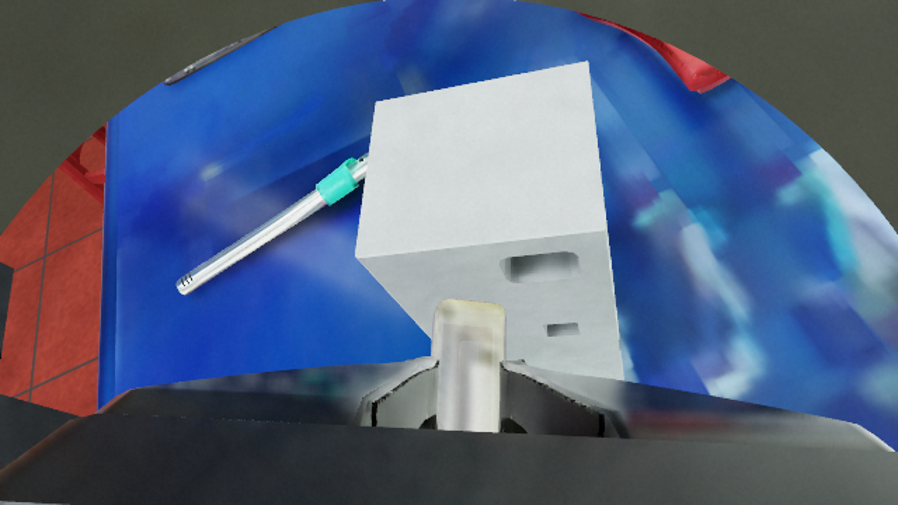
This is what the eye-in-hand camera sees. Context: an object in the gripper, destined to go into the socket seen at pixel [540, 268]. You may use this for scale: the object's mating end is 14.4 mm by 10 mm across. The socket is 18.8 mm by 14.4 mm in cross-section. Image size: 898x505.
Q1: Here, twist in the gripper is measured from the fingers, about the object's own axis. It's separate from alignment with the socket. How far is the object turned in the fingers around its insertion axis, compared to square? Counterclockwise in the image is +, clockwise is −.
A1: -9.0°
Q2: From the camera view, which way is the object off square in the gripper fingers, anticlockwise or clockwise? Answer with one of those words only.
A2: clockwise
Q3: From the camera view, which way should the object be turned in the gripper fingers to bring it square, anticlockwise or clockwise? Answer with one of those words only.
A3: anticlockwise
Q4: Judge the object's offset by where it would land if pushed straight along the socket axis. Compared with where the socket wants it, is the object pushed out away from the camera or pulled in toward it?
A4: Pulled in
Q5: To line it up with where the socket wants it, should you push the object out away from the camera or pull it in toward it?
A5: Push out
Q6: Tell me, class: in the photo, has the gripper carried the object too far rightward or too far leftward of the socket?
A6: It has carried it too far leftward.
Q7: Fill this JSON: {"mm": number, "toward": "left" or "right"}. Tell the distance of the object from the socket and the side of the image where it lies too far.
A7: {"mm": 16.1, "toward": "left"}
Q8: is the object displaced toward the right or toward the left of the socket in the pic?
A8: toward the left
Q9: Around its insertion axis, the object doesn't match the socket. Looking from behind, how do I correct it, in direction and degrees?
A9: Counter-clockwise by 25.9°
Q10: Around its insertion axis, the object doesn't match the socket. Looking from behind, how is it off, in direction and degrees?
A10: Clockwise by 25.9°
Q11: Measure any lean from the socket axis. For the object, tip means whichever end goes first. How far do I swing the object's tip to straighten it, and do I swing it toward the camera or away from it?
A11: 3.7°, away from the camera
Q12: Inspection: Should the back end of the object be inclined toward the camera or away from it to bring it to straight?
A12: The back end should be inclined 3.7° toward the camera.
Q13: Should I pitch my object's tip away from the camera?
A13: Yes.
